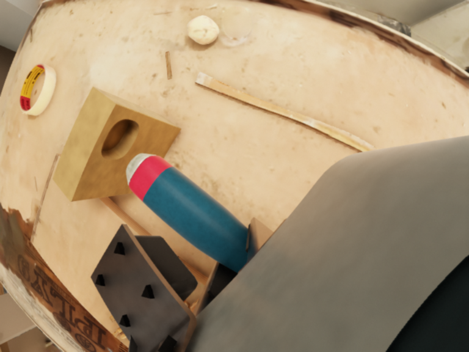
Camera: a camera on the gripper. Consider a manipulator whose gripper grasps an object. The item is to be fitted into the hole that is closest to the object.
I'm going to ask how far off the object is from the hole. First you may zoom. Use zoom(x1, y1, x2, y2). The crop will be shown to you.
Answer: zoom(30, 40, 260, 270)
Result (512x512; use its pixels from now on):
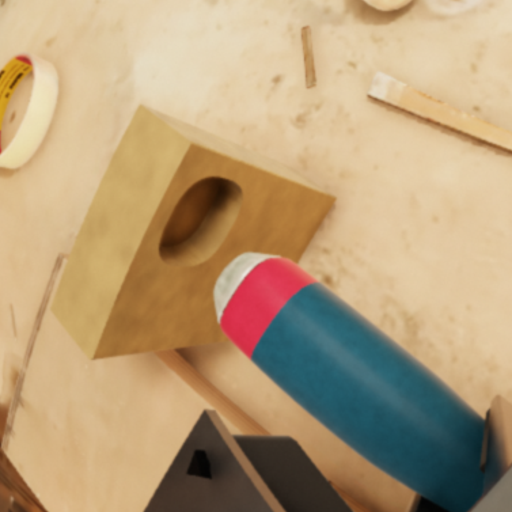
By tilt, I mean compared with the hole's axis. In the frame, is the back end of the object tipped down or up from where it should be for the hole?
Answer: down
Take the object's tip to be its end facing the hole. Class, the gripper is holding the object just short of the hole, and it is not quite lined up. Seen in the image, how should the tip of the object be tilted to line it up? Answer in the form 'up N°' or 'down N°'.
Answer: down 1.9°
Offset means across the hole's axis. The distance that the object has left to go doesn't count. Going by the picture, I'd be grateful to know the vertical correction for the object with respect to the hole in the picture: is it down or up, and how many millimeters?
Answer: Up, 6.2 mm
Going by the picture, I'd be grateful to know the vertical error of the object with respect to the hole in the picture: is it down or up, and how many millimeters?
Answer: Down, 6.2 mm
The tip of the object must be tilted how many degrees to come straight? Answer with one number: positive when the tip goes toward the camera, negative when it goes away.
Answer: -8.8°
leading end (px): x=231, y=272
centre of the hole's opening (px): x=202, y=223
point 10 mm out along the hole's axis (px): x=220, y=238
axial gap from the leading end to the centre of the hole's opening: 20.6 mm
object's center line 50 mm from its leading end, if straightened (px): x=348, y=367
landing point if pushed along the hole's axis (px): x=192, y=239
